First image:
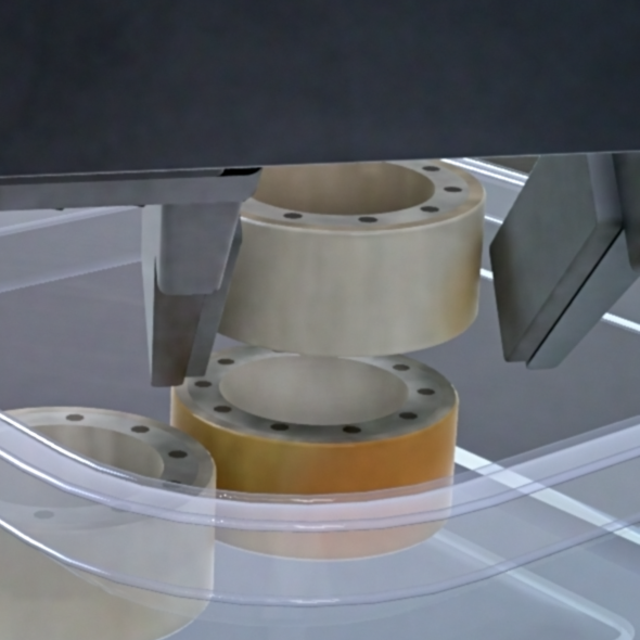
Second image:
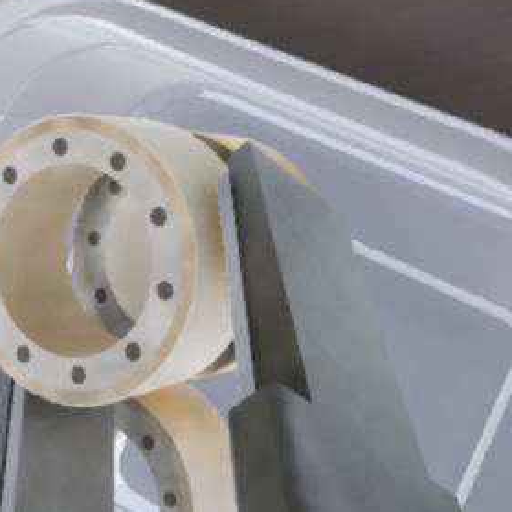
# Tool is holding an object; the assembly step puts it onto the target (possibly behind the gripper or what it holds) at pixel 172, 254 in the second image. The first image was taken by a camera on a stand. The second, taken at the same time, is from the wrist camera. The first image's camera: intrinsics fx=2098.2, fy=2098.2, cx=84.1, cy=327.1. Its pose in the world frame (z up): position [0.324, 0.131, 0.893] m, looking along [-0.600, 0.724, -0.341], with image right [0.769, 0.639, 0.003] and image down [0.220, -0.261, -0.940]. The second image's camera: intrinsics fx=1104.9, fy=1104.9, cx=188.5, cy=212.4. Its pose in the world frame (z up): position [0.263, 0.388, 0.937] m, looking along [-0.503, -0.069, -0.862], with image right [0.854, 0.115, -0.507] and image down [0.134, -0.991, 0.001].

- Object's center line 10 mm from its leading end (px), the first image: (333,237)
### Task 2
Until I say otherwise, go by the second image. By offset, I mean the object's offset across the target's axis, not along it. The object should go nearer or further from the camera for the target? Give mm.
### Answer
Further, 2 mm.
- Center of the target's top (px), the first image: (314,387)
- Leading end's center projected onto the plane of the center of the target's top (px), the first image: (326,388)
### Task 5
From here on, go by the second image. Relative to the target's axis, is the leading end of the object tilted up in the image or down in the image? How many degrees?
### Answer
Up, 1.3°
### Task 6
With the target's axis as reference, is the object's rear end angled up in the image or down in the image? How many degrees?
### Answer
Down, 1.3°
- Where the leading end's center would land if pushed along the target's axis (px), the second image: (181,250)
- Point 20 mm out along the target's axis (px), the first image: (319,255)
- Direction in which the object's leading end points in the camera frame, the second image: [0.50, -0.02, 0.87]
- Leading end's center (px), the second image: (138,253)
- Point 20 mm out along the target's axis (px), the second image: (101,259)
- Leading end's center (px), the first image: (330,304)
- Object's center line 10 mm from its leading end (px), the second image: (101,257)
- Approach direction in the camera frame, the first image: [0.00, 0.94, 0.34]
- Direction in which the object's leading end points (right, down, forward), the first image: [0.00, 0.93, 0.36]
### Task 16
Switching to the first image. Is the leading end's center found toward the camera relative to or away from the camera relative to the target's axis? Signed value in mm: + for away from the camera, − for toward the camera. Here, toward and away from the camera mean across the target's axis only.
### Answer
0
